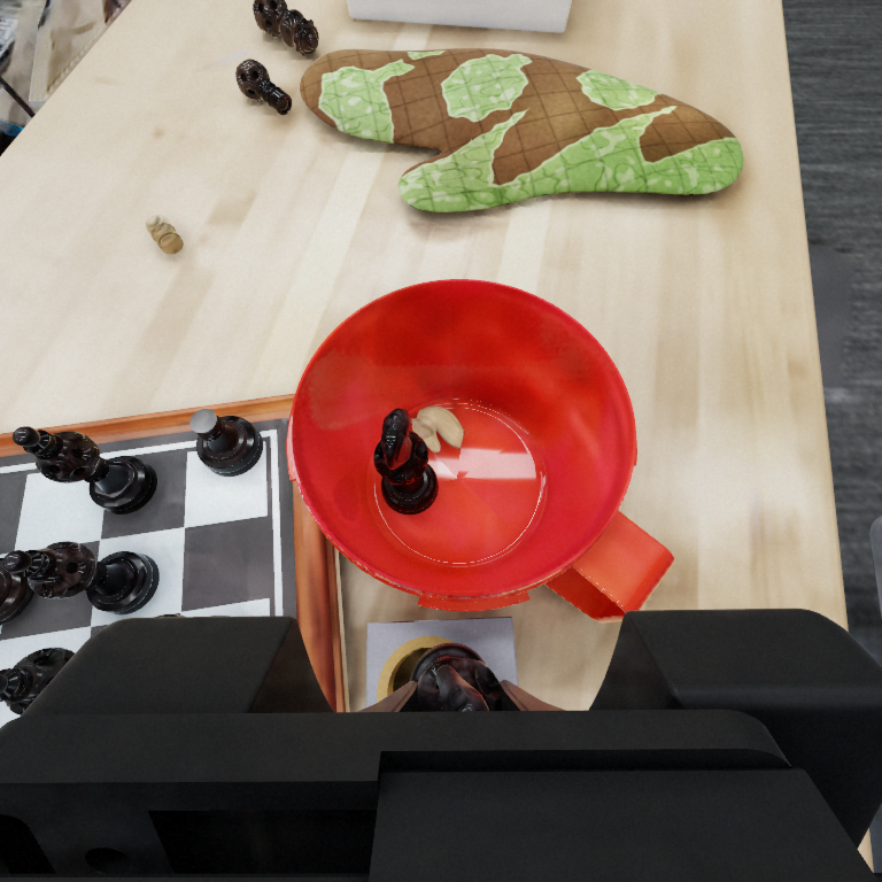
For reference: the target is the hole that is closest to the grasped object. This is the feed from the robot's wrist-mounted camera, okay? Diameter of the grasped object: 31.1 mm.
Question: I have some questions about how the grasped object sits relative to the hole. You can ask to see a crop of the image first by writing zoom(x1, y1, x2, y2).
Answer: zoom(360, 560, 580, 780)
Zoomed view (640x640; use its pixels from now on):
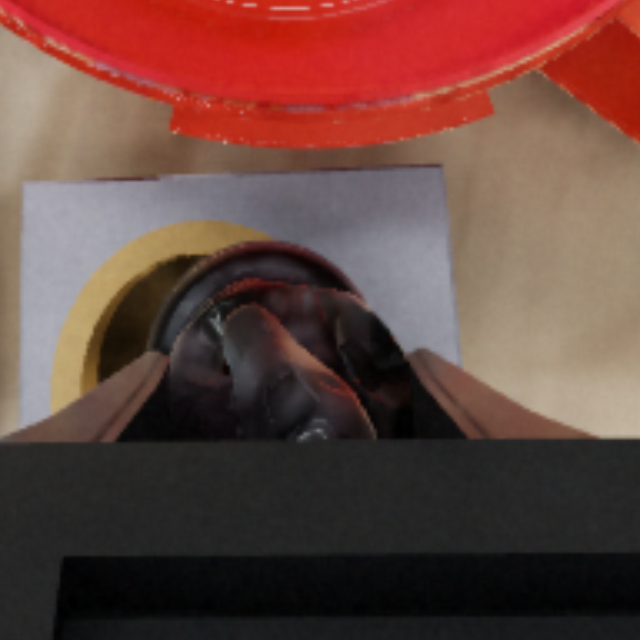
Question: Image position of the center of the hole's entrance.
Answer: (203, 385)
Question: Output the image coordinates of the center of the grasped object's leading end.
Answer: (265, 372)
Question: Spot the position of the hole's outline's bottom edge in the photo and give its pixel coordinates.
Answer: (202, 529)
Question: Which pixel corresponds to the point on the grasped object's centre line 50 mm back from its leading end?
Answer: (287, 424)
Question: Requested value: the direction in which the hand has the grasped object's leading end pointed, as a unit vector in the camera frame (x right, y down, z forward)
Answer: [-0.02, 0.37, 0.93]
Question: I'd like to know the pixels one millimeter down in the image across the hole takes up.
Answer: 8.7
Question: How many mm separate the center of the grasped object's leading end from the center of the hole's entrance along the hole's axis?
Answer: Hard to tell when looking along the axis: about 0 to 13 mm. A side view would help.
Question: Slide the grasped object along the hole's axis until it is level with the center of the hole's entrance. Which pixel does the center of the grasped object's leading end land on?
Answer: (264, 370)
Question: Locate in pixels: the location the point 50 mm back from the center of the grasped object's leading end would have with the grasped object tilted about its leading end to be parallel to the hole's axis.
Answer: (274, 407)
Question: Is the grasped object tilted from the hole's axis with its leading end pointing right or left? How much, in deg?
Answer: left, 1°
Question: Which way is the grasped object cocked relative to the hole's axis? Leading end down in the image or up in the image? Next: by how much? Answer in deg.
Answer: up, 2°
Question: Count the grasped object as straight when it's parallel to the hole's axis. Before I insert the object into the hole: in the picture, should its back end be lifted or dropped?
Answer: Lifted
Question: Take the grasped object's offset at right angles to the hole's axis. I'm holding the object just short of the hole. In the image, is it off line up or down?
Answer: up
